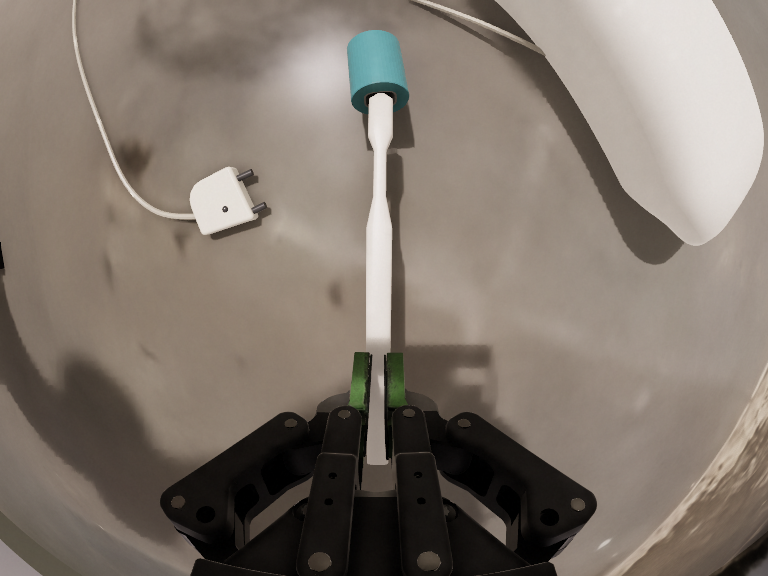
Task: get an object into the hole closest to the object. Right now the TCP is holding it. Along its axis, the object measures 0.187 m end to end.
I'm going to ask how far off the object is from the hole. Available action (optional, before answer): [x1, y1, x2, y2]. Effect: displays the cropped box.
[340, 60, 450, 170]
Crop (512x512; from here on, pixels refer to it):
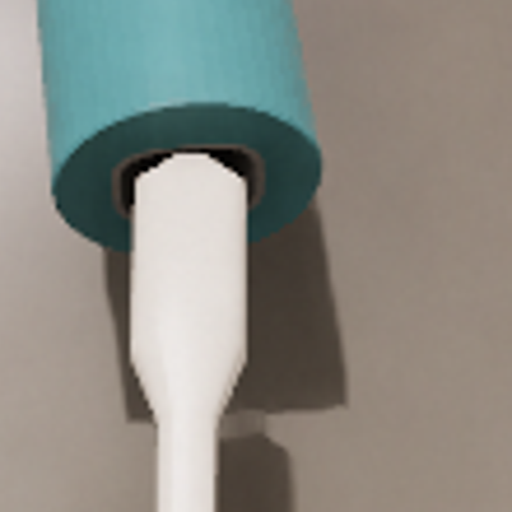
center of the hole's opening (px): [188, 185]
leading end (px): [190, 161]
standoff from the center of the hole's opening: 2.0 mm
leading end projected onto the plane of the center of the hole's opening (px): [189, 148]
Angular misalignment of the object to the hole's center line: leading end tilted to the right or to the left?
right
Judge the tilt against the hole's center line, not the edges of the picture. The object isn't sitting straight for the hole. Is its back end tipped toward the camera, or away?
Away
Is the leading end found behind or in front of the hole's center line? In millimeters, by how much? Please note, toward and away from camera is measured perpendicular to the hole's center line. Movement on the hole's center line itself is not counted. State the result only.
in front, 7.1 mm
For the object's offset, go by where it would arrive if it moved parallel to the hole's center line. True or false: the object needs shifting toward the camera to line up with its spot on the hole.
False
